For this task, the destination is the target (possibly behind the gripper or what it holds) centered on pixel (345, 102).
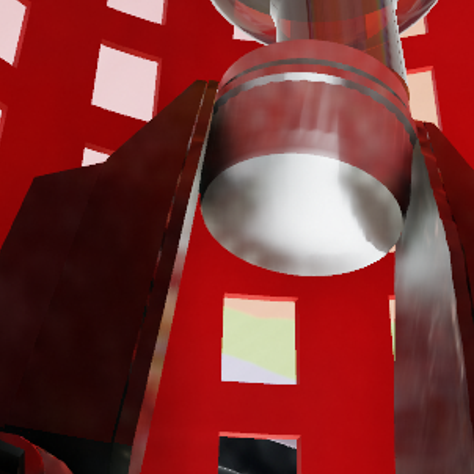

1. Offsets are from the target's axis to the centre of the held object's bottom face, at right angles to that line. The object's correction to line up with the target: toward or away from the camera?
Away
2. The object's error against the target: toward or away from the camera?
Toward
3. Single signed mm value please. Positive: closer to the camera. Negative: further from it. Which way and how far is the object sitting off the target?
2.6
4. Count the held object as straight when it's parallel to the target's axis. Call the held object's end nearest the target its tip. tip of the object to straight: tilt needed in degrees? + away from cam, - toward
-2°
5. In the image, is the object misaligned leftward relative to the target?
Yes
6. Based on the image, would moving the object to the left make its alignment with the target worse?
Yes
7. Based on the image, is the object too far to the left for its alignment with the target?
Yes
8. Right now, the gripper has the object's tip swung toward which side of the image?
Right
